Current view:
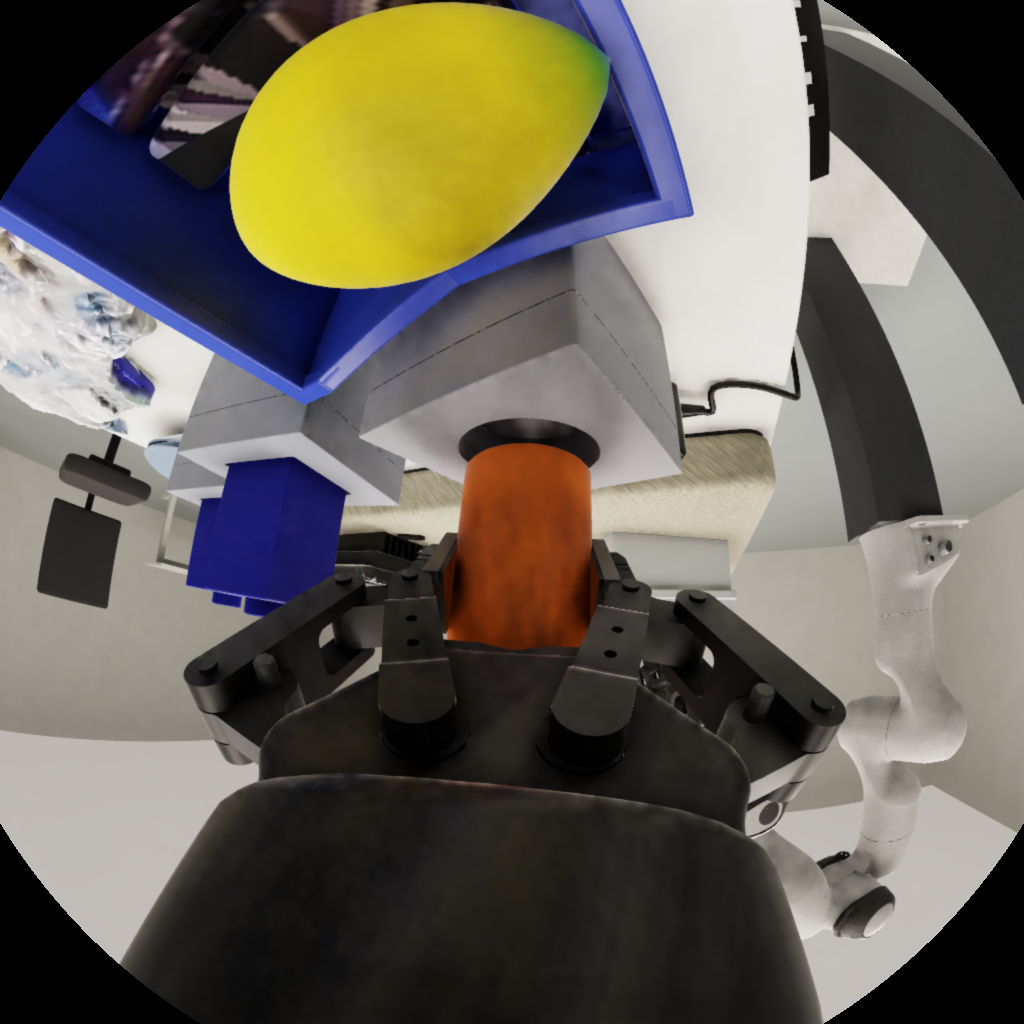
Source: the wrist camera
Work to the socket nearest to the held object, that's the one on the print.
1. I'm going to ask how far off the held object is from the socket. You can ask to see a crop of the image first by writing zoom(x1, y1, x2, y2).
zoom(320, 350, 660, 690)
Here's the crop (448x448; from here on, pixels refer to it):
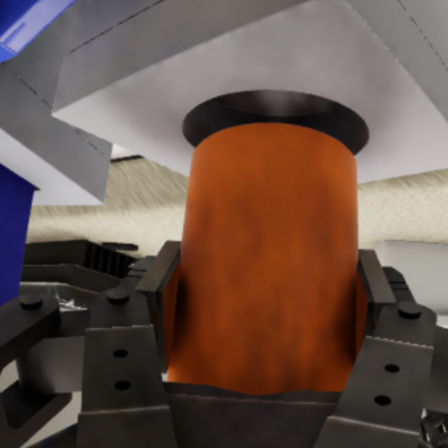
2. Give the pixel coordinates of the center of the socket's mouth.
(275, 136)
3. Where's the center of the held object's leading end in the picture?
(274, 166)
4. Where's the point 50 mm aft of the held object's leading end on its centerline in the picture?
(265, 336)
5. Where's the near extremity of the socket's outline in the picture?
(277, 90)
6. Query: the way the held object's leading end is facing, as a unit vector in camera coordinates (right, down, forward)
[0.06, -0.92, 0.39]
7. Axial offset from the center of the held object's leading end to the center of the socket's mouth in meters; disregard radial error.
0.0057 m
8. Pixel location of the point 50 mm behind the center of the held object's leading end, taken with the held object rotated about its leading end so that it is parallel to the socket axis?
(265, 339)
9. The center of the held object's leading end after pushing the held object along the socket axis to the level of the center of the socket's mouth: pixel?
(274, 148)
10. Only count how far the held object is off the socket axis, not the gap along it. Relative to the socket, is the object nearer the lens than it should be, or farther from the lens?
Farther
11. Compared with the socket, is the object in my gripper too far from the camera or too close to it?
It's too far from the camera.
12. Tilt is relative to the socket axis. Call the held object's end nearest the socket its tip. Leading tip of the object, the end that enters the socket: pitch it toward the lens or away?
Toward the lens
